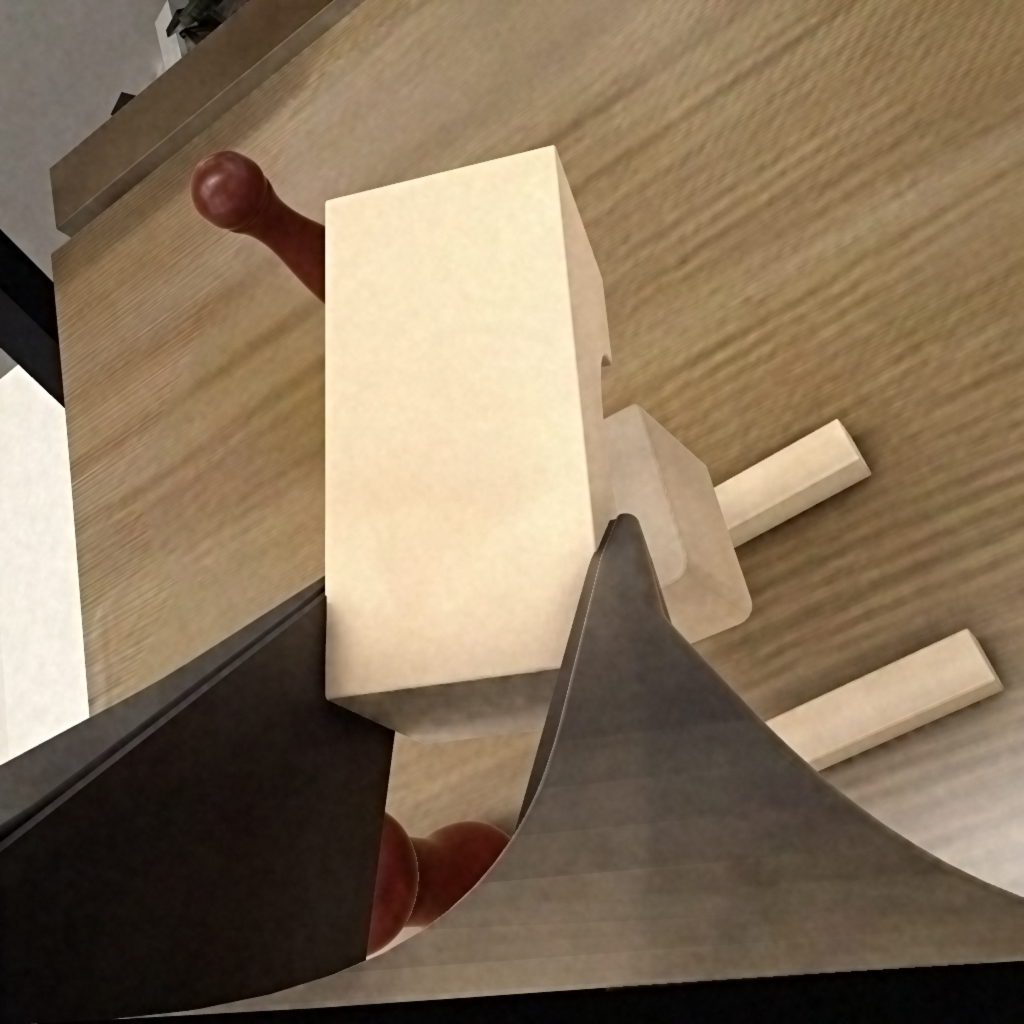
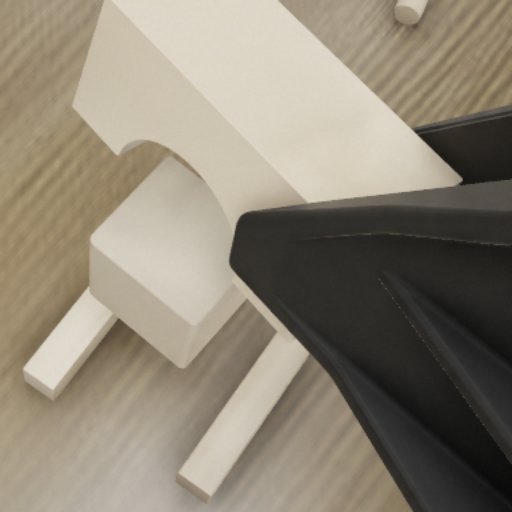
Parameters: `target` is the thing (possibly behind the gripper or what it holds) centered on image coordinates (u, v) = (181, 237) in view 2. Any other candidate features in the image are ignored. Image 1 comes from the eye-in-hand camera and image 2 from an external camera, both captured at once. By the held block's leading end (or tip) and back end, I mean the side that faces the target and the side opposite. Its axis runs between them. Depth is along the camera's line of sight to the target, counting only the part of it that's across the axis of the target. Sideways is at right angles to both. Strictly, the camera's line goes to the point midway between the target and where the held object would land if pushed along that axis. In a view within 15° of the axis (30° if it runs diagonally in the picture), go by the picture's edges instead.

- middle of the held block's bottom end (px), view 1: (518, 498)
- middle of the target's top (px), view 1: (583, 520)
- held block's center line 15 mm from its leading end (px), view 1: (485, 452)
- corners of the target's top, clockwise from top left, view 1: (489, 474), (637, 400), (692, 574), (528, 643)
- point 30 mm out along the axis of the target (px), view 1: (480, 455)
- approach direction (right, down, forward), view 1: [0.51, 0.30, 0.81]
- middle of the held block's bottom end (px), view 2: (228, 188)
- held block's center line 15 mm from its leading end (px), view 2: (255, 138)
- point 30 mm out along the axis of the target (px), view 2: (195, 168)
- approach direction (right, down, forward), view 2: [-0.06, 0.40, 0.91]
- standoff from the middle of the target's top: 27 mm
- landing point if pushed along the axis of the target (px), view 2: (212, 247)
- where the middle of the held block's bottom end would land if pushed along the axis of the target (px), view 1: (608, 551)
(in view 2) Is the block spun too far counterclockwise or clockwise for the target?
Clockwise
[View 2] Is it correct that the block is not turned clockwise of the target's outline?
No
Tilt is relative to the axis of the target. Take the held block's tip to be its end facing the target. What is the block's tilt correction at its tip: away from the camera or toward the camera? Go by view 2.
The tip needs 12° away from the camera.
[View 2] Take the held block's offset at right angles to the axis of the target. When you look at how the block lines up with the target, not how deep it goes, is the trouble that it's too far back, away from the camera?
No
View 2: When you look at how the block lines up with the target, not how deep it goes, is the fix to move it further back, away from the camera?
Yes
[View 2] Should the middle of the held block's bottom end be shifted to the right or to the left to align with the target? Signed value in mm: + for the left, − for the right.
7
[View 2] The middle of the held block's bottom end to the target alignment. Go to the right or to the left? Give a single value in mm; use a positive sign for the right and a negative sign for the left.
-7
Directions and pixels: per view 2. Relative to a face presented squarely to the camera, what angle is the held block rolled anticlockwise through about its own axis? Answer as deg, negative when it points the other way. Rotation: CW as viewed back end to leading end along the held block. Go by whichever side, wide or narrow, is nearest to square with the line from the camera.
-24
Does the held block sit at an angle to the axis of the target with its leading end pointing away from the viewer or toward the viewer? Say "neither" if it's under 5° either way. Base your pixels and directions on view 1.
away
